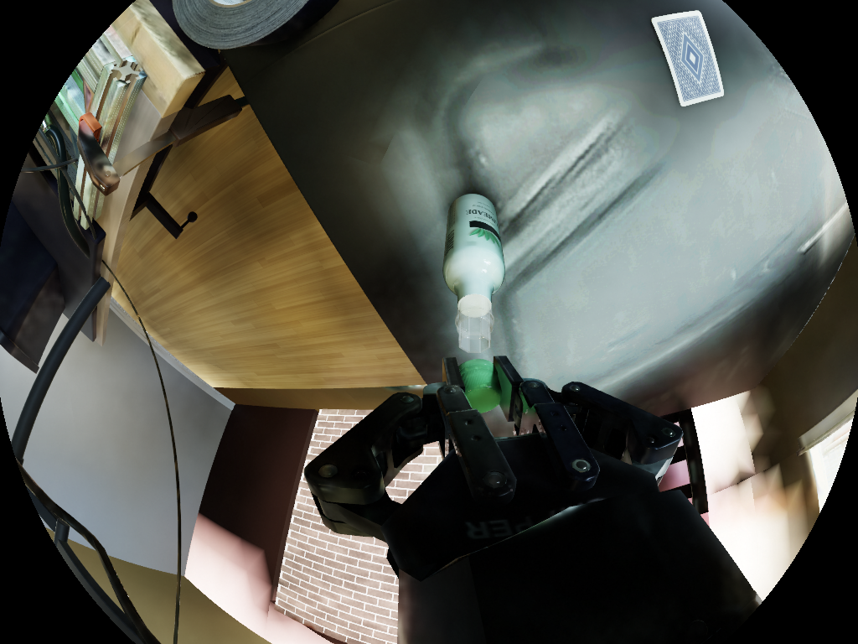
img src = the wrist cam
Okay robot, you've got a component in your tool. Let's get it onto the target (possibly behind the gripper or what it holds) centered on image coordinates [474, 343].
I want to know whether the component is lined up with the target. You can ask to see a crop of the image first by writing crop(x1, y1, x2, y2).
crop(420, 320, 540, 440)
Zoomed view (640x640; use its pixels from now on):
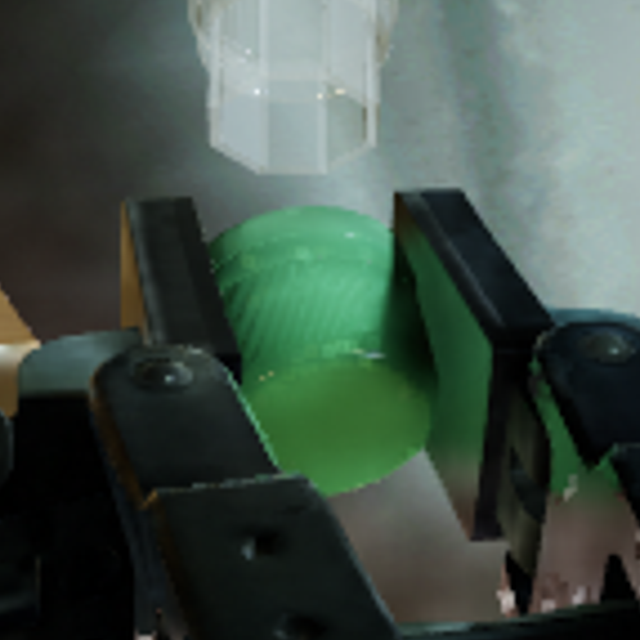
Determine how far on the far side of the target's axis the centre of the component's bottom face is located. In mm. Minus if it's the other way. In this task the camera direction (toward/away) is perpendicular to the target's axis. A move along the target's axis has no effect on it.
0
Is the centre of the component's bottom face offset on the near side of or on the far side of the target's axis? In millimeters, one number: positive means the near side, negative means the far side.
0
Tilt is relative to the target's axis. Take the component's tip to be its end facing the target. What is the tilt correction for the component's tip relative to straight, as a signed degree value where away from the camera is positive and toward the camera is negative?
-10°
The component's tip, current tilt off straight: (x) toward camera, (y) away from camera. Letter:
y
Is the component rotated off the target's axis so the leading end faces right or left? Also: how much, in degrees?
Left, 10 deg
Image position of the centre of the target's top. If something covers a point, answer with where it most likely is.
(293, 125)
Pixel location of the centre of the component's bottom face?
(293, 286)
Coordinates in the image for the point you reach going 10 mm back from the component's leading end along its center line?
(309, 358)
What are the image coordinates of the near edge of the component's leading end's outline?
(290, 205)
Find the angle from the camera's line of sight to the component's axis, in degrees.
50 deg
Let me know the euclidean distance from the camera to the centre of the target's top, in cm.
18.4 cm
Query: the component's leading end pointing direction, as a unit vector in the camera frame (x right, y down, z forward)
[-0.06, -0.62, 0.78]
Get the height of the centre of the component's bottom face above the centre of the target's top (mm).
22 mm
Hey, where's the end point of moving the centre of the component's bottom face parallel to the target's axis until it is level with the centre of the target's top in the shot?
(294, 123)
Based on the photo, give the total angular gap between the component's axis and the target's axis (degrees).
14 deg
